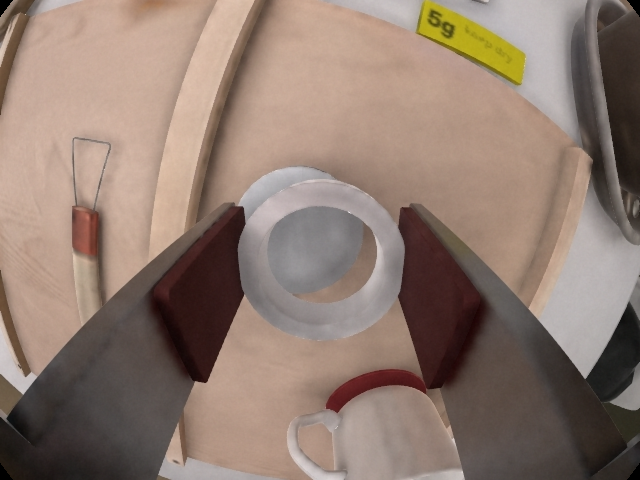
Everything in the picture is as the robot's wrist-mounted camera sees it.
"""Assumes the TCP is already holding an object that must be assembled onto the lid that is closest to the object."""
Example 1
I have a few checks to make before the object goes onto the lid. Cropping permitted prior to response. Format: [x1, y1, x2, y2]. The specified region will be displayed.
[170, 90, 460, 380]
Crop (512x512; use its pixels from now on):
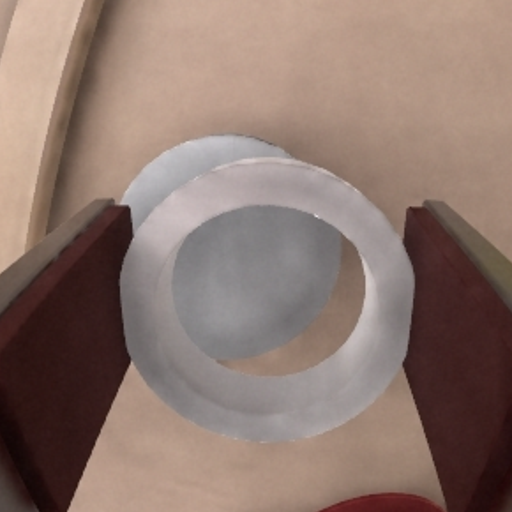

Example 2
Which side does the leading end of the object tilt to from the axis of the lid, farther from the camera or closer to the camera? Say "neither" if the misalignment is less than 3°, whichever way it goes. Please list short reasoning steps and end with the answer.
If it were straight, the object would be seen about 19° from end-on
It's seen about 19° from end-on
Its tail end leans 19 - 19 = 0°
=> neither

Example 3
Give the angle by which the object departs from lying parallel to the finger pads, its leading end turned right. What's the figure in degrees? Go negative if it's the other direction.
0

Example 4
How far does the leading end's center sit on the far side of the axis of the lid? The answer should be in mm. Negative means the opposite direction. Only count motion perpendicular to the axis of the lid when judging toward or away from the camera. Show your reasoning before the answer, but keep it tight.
Leading end at (268, 290), lid at (225, 256)
Gap along the axis ≈ 17.6 mm
Pushed straight on, it lands at (263, 262)
Its miss has a component of 6.8 px farther from the camera
Scale that way ≈ 4.68 px/mm
Offset = 6.8 / 4.68 = 1.5 mm
=> 1.5

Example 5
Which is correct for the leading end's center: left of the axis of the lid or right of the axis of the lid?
Right

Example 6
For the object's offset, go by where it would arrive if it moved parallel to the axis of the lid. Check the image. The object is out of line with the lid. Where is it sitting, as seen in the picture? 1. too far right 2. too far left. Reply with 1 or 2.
1
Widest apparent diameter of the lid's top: 233 px
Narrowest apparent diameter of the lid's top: 222 px
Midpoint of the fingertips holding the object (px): (267, 271)
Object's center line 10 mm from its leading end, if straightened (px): (271, 312)
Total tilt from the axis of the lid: 4°
